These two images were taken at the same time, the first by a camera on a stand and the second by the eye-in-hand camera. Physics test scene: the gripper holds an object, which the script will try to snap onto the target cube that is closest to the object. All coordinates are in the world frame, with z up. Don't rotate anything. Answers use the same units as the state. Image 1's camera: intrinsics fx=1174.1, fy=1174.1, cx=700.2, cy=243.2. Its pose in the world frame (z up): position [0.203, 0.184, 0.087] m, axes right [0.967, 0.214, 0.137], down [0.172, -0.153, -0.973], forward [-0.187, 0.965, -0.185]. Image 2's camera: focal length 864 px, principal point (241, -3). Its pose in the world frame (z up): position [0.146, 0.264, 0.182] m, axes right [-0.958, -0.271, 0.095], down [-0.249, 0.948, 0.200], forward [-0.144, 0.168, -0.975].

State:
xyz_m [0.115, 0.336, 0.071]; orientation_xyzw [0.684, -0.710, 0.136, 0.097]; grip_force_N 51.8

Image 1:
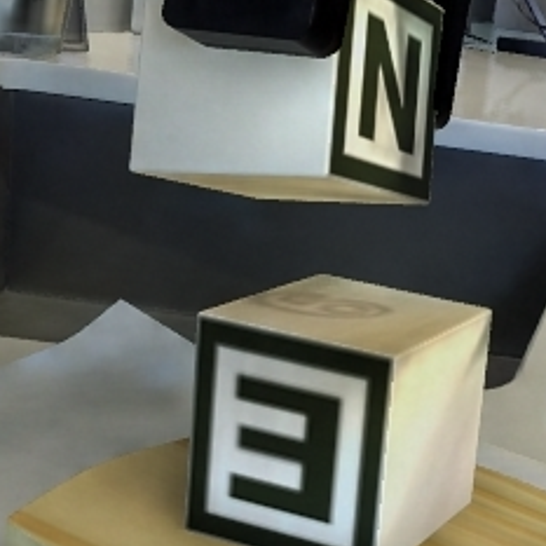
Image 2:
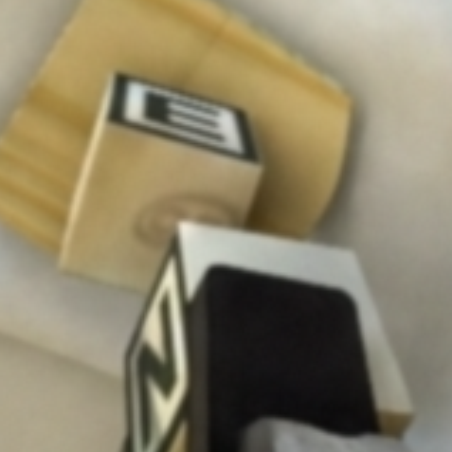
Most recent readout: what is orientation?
[0.684, -0.710, 0.136, 0.097]
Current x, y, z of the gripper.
[0.115, 0.336, 0.071]
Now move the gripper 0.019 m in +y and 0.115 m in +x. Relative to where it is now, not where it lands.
[0.115, 0.019, 0.000]
